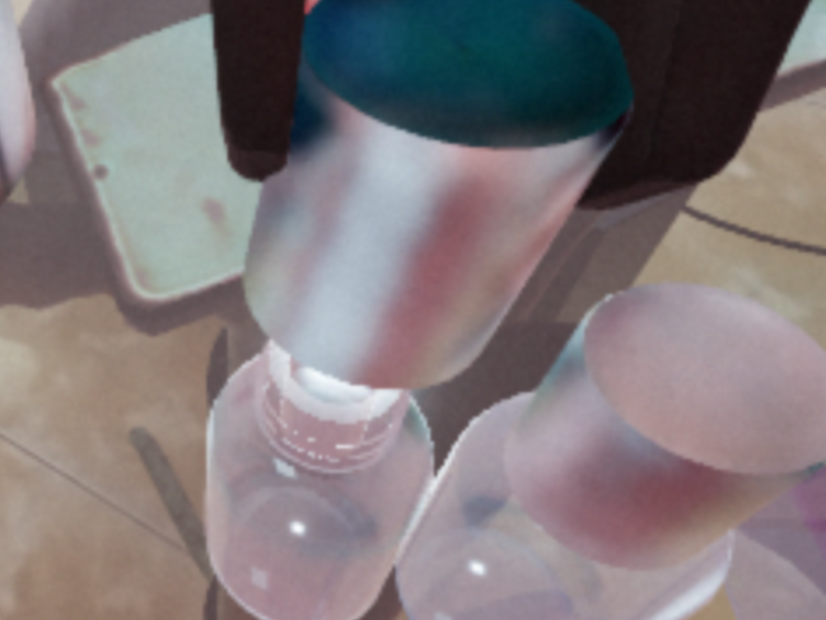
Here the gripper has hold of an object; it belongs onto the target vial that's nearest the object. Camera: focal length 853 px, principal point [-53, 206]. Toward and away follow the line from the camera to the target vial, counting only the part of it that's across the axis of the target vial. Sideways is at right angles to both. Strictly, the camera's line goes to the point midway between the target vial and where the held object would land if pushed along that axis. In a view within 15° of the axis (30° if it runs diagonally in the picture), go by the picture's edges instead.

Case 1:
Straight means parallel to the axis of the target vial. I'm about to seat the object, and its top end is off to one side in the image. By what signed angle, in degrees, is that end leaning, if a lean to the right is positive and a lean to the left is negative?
5°
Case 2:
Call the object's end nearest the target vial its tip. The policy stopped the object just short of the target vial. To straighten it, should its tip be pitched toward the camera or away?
Its tip should be pitched away from the camera.
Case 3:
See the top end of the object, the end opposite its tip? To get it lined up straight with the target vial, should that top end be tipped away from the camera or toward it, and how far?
Toward the camera, 5 degrees.
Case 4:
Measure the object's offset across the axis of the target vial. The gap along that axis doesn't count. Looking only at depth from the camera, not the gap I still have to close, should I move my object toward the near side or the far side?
Toward the far side.
